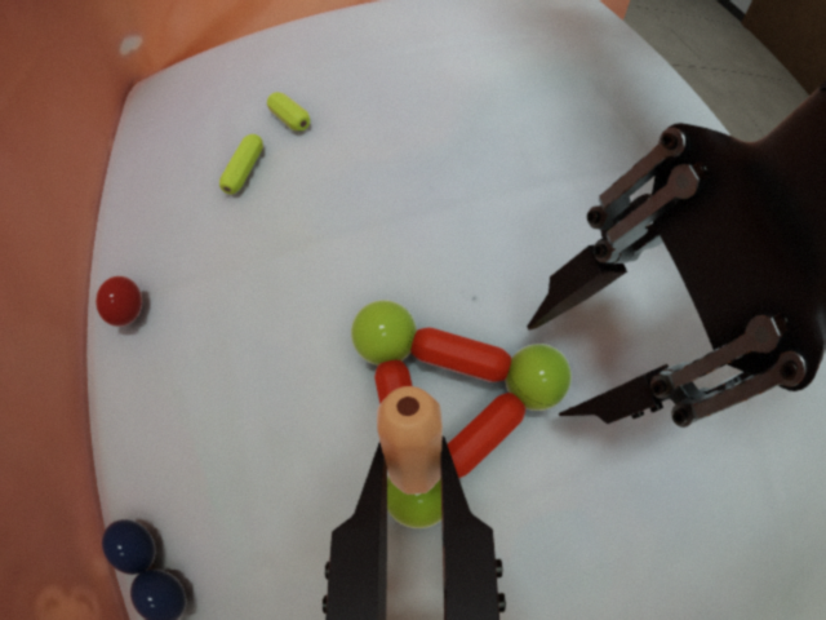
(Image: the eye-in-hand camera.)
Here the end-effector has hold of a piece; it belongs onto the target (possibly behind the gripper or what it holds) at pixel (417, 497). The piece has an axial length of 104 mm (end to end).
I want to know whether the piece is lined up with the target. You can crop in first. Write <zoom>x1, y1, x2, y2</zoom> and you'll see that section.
<zoom>360, 430, 500, 570</zoom>
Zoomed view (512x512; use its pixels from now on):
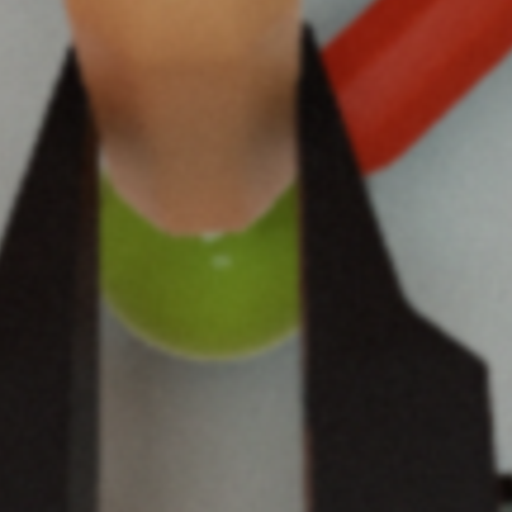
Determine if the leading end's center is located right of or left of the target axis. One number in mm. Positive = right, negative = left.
0
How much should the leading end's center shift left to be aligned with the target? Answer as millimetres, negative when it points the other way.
0
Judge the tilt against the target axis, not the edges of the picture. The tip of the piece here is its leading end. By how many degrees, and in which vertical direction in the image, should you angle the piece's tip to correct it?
24.3° up
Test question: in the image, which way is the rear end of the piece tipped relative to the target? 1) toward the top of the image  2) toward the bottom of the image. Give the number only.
1
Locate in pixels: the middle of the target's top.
(211, 245)
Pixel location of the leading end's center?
(213, 253)
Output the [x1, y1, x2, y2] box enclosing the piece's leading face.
[87, 140, 340, 373]
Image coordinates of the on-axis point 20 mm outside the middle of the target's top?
(207, 263)
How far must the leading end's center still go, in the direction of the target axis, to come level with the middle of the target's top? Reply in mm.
Can't tell exactly when looking along the axis: roughly 0 to 14 mm. A side view would help.
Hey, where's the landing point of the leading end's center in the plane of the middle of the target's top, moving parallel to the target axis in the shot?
(215, 247)
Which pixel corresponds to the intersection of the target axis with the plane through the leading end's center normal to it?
(210, 252)
